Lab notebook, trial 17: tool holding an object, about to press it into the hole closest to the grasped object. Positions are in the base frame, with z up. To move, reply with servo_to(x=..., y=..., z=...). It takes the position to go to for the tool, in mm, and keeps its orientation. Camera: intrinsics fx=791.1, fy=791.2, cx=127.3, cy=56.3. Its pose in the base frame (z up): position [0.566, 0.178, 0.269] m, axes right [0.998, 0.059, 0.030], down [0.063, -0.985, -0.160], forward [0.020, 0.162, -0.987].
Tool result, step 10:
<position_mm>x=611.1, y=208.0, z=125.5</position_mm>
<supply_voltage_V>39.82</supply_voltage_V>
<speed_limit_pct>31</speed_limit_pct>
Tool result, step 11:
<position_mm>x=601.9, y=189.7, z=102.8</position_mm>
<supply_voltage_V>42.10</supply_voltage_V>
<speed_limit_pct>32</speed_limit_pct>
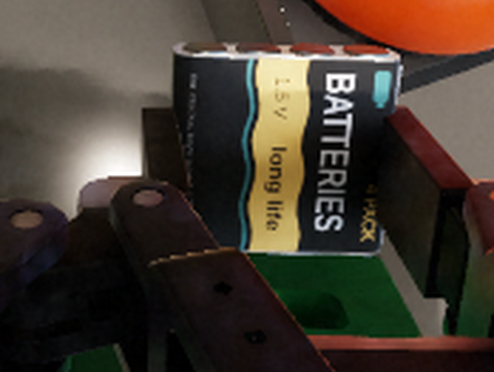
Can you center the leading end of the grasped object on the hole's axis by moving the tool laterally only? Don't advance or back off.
servo_to(x=595.7, y=188.7, z=104.7)

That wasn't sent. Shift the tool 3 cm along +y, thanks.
servo_to(x=601.9, y=219.7, z=102.8)

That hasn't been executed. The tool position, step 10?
x=611.1, y=208.0, z=125.5

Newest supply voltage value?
42.10 V
